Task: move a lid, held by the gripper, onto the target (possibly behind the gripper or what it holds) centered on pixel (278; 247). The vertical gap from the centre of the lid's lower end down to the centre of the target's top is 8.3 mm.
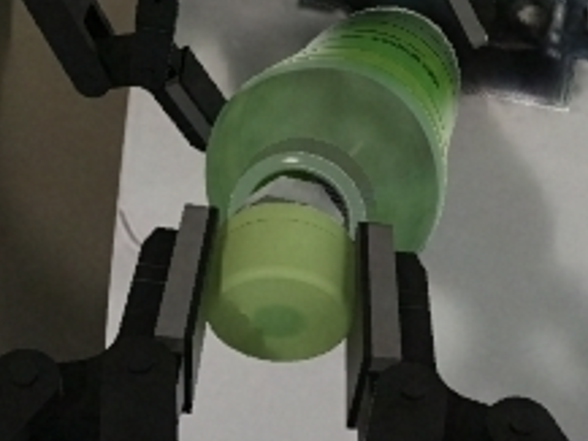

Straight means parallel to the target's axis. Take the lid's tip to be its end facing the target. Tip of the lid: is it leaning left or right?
Left.
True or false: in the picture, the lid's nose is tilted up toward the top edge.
True
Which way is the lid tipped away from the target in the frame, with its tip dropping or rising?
rising
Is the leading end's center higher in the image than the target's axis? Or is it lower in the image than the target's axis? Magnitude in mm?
higher, 1.9 mm
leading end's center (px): (283, 253)
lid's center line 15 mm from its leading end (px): (279, 309)
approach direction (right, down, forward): [0.20, -0.20, 0.96]
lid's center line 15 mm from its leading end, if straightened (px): (266, 281)
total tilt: 27 degrees
